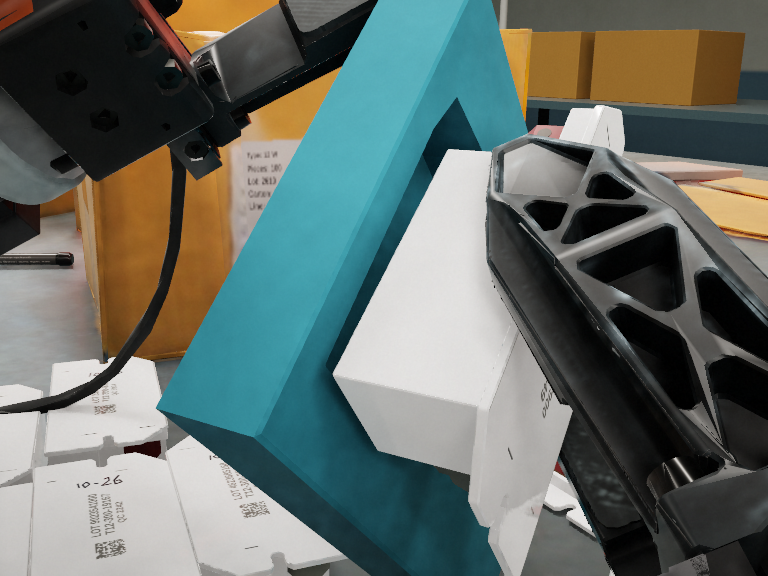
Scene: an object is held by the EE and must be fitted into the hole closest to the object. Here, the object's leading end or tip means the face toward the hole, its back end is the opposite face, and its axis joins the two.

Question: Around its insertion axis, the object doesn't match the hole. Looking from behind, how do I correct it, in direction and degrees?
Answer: Counter-clockwise by 6°
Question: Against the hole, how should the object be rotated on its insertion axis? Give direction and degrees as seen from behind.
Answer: Anticlockwise 6°
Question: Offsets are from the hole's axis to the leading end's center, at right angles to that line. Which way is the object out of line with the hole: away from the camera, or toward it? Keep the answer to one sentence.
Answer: It is out of line toward the camera.
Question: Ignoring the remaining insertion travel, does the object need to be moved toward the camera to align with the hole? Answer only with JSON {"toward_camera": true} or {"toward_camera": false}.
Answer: {"toward_camera": false}
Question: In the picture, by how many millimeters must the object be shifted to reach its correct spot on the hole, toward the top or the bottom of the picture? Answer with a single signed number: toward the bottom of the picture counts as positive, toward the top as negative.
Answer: -4.3 mm
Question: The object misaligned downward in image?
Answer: Yes
